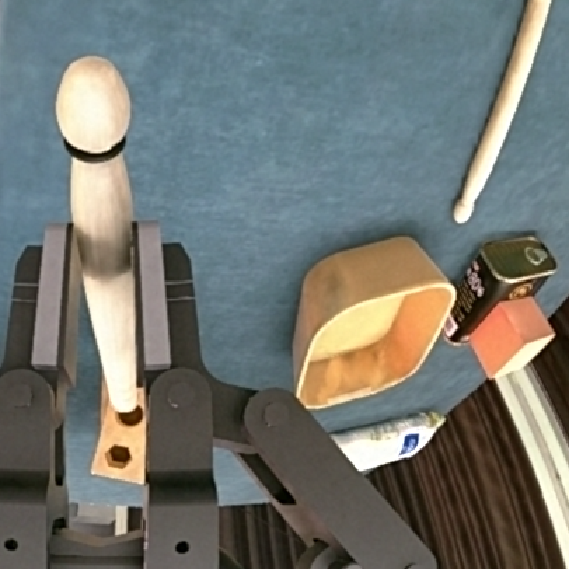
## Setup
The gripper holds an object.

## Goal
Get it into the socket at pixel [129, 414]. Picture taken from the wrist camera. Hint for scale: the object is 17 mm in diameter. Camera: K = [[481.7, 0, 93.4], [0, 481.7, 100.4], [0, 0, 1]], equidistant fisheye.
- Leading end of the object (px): [124, 398]
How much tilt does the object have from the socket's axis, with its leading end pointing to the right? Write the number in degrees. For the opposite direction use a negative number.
-1
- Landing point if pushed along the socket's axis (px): [126, 398]
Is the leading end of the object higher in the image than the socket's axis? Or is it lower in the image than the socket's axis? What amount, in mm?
Higher, 10.4 mm
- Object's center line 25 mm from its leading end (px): [122, 387]
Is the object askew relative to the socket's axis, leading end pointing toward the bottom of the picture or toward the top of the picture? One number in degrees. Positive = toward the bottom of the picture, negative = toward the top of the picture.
+13
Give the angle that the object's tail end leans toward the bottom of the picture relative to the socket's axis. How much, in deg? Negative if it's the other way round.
-13
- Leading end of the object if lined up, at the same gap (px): [127, 415]
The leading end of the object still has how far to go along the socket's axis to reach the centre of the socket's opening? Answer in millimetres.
Hard to tell when looking along the axis: about 2 to 34 mm. A look from the side would help.
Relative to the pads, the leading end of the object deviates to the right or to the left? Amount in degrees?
Right, 1°
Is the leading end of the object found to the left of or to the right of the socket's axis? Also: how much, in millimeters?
Left, 1.7 mm
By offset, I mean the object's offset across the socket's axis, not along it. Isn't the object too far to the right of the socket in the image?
No
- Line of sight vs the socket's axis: 3°
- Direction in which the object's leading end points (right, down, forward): [0.08, 0.75, 0.65]
